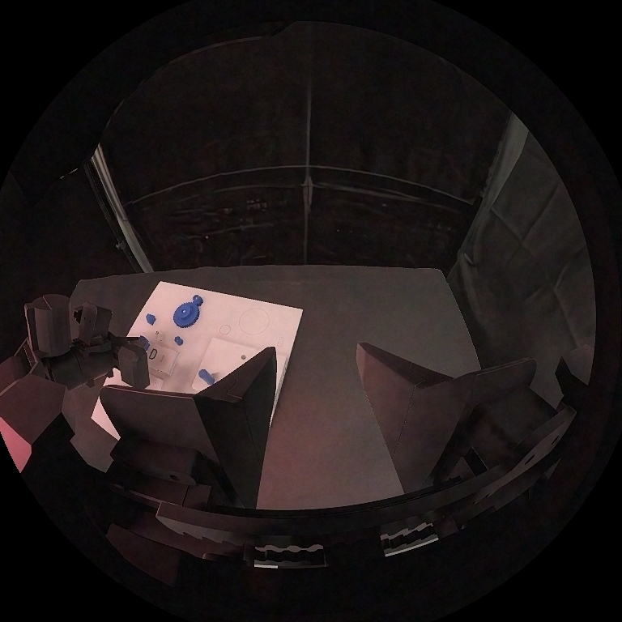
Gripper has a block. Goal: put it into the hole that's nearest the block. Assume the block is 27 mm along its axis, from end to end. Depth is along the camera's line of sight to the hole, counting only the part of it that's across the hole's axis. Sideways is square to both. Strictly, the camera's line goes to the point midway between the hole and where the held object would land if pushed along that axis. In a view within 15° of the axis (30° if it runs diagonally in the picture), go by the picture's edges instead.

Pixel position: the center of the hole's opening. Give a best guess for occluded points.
[153, 354]
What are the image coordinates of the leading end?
[147, 347]
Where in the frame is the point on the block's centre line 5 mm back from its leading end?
[145, 346]
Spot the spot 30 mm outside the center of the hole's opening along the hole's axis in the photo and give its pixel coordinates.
[145, 347]
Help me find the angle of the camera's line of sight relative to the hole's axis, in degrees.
42°
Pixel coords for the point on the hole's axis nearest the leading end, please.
[144, 346]
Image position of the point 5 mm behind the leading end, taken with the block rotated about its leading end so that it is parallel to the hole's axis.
[145, 346]
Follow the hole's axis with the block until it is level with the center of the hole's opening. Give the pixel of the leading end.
[155, 354]
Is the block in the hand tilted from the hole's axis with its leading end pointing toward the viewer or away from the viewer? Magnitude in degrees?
Can't tell exactly from this view: somewhere between 11° toward and 33° away. A closer look or another angle would help.
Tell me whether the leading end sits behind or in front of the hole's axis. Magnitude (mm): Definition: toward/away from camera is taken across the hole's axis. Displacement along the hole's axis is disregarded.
Hard to tell from this view: somewhere between 10.0 mm in front and 2.0 mm behind. I'd look again from closer, or from another side.
